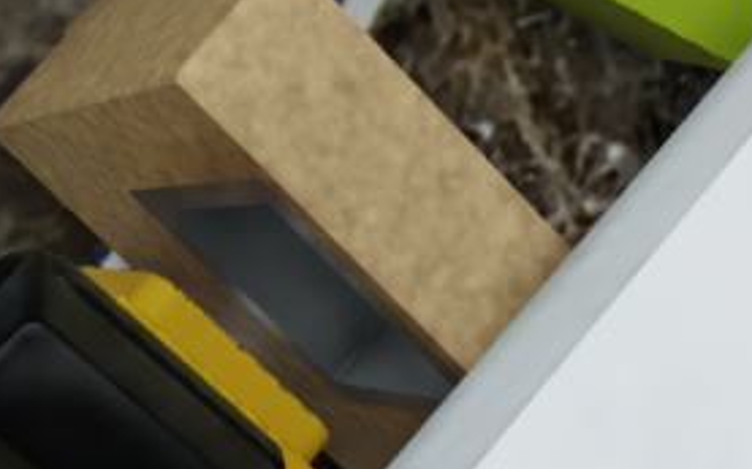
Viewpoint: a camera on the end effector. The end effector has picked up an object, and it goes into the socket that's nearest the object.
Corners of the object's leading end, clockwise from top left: (75,263), (161,271), (342,439), (236,411)
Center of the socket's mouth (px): (305,302)
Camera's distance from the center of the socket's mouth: 19.6 cm
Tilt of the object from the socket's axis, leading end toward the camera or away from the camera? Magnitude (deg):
Toward, 0.9°
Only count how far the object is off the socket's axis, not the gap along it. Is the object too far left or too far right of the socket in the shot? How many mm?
Left, 5.8 mm
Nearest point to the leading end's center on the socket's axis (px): (230,397)
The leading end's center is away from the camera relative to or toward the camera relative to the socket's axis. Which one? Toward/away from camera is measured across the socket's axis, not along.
Toward
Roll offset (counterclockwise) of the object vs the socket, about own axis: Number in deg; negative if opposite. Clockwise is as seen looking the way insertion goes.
-1.5
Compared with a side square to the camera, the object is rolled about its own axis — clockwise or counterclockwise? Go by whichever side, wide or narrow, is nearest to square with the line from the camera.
Clockwise
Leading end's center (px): (202,347)
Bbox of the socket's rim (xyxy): [158, 203, 470, 403]
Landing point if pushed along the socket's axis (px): (282,248)
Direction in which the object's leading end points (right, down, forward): [0.61, -0.74, 0.28]
